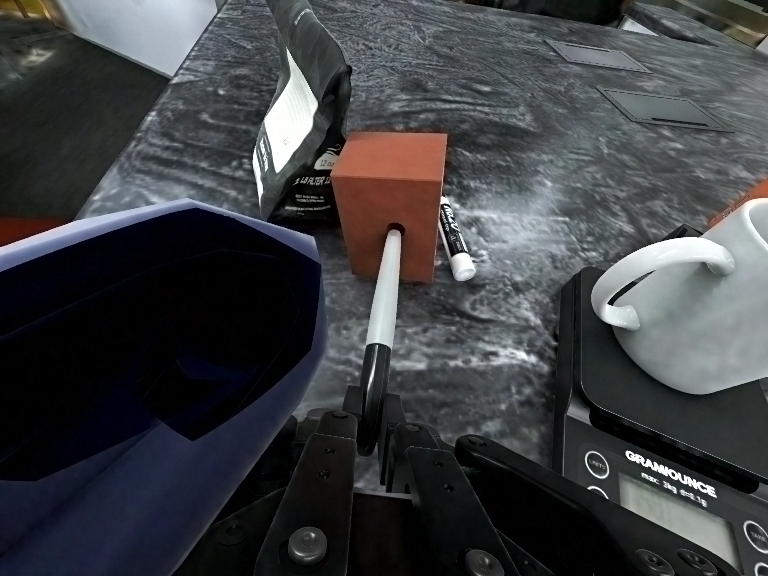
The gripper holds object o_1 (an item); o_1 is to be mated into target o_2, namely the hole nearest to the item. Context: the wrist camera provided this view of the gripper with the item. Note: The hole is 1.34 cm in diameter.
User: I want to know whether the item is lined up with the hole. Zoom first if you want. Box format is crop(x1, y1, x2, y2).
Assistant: crop(330, 210, 430, 310)
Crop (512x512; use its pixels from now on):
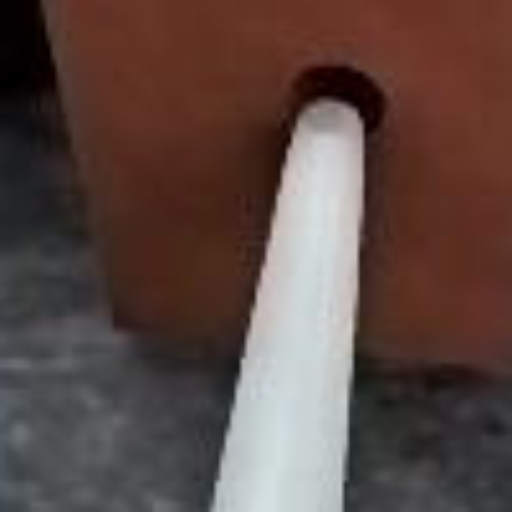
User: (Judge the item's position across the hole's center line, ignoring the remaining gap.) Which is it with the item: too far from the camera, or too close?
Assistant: Too far from the camera, 1.8 mm.
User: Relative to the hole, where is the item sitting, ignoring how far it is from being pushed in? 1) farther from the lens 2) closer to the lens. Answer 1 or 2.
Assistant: 1
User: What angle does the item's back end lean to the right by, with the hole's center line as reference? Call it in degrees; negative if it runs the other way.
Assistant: 4
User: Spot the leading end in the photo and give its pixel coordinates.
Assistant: (332, 113)
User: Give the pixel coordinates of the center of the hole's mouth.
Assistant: (336, 103)
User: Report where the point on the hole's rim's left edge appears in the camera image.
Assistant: (287, 91)
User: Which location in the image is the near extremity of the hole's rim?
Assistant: (345, 65)
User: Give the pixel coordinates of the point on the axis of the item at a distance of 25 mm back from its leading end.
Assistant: (312, 252)
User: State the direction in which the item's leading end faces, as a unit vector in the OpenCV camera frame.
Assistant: [0.12, -0.79, 0.60]
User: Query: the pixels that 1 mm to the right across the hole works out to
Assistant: 7.5
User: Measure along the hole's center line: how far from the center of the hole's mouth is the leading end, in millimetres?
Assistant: 0.2 mm
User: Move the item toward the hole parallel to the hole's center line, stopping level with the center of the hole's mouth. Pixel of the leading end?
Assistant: (332, 112)
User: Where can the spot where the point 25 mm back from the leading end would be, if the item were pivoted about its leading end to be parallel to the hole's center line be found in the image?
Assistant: (300, 250)
